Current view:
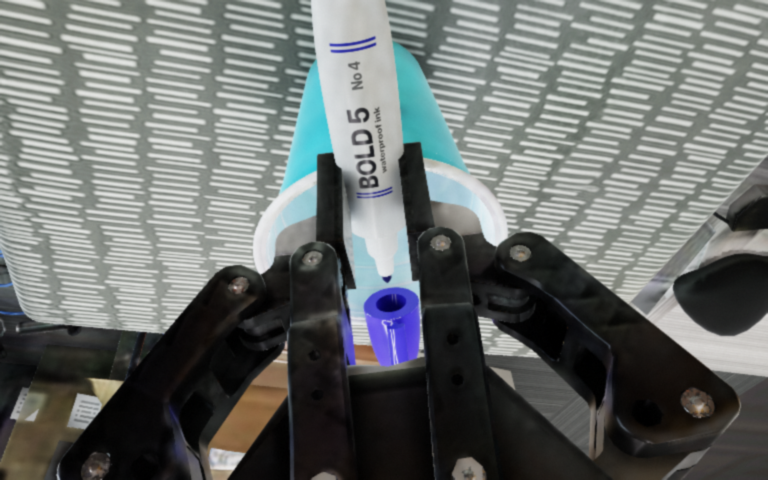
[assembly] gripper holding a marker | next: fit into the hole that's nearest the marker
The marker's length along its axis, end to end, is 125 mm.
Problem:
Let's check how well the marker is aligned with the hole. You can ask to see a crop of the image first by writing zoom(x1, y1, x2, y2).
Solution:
zoom(340, 230, 440, 330)
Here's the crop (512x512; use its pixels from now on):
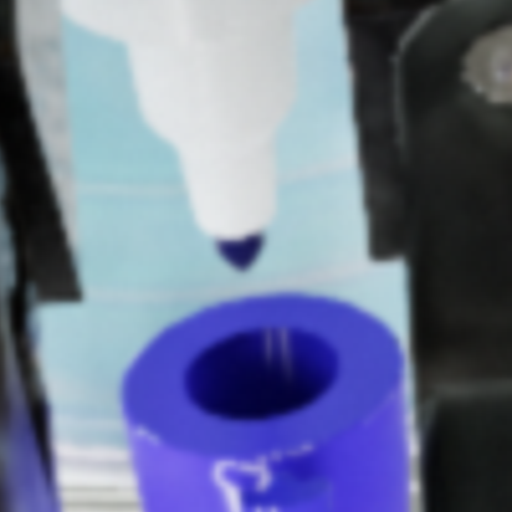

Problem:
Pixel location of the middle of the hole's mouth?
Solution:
[261, 375]

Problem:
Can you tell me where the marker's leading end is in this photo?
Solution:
[244, 268]

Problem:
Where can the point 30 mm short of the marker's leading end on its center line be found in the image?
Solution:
[208, 32]

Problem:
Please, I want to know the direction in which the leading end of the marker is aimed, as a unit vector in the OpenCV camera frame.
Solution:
[0.09, 0.60, 0.80]

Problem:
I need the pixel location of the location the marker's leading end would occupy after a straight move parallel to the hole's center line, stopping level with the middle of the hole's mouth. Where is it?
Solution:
[254, 350]

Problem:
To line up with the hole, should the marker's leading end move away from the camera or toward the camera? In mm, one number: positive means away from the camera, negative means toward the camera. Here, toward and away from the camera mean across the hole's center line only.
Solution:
-3

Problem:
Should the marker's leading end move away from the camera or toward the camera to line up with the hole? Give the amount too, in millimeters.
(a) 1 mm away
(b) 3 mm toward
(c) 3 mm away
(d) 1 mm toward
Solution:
b

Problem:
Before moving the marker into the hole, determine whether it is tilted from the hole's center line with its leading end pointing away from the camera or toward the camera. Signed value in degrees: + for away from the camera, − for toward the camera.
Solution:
6.7

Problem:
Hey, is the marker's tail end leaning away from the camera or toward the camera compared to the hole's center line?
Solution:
toward

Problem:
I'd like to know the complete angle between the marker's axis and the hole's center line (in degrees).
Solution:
6.7°
